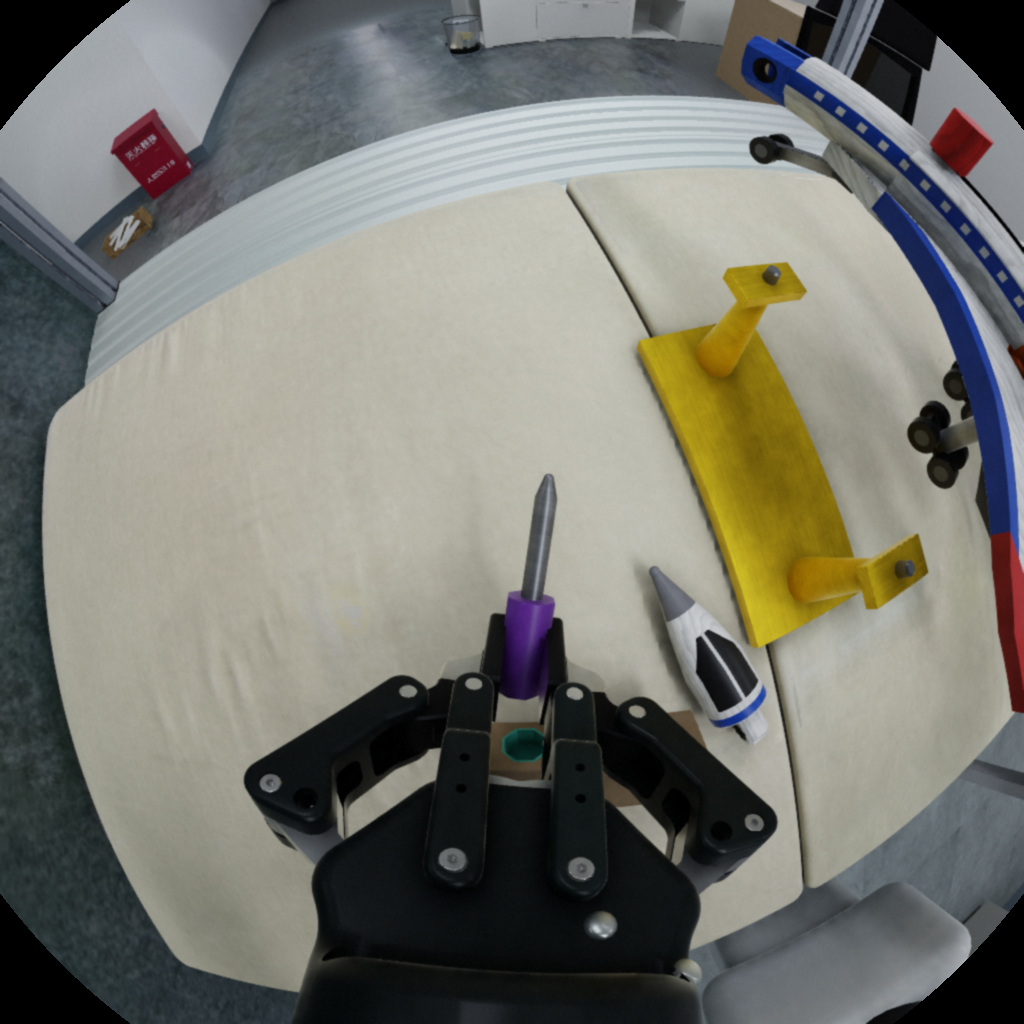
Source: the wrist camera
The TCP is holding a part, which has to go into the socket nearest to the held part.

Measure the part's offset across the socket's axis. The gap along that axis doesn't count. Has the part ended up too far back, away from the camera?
No
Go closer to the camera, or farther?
Farther.
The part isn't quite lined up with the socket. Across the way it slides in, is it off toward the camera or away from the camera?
toward
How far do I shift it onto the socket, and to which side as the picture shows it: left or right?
2.0 mm to the right
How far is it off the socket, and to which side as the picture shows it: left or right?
2.0 mm to the left
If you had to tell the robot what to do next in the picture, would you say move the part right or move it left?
I'd say move it right.
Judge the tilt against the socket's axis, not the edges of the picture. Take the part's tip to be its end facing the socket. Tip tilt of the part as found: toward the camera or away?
As found, the tip is tilted 14° toward the camera.
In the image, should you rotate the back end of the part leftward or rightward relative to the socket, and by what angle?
Leftward, 11°
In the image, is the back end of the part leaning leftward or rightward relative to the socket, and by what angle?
Rightward, 11°
